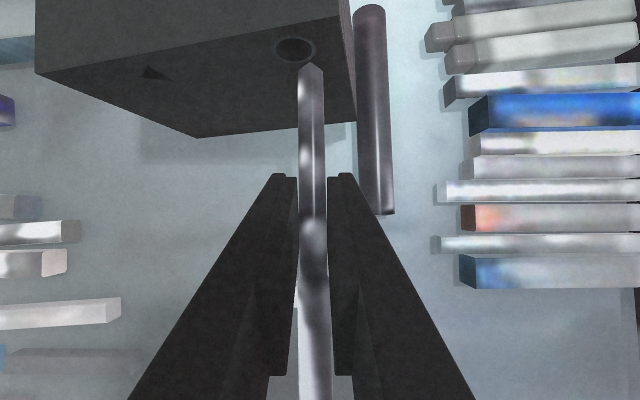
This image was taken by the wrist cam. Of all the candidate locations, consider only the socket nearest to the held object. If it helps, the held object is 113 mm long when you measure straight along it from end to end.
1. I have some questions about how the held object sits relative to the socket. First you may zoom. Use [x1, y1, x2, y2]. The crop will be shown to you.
[230, 10, 380, 160]
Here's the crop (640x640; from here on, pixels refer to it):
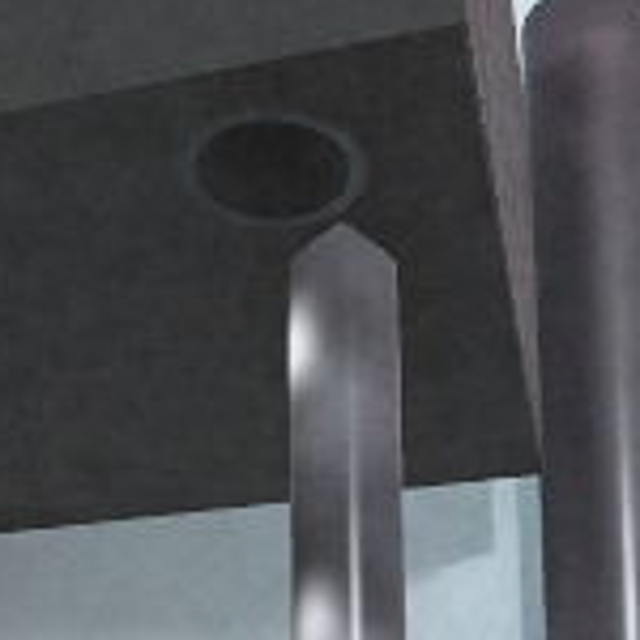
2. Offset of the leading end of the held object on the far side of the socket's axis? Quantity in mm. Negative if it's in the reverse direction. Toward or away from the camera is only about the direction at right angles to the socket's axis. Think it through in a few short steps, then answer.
Leading end at (342, 226), socket at (272, 172)
Gap along the axis ≈ 3.8 mm
Pushed straight in, it lands at (340, 177)
Its miss has a component of 4.7 px farther from the camera
Scale that way ≈ 8.66 px/mm
Offset = 4.7 / 8.66 = 0.5 mm
=> 0.5
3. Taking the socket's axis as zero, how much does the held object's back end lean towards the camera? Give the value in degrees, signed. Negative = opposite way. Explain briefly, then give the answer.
Leading end at (342, 226)
20 mm back along its center line: (346, 493)
If it were straight, that would be at (352, 493)
The difference has a component of 0.7 px closer to the camera
At about 4.69 px/mm, that's 0.7 / 4.69 = 0.1 mm
Its back end leans asin(0.1 / 20) = 0° that way
=> 0
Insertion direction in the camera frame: [-0.04, -1.00, 0.05]
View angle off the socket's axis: 57°
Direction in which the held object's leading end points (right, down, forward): [-0.02, -1.00, 0.05]
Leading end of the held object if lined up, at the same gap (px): (274, 222)
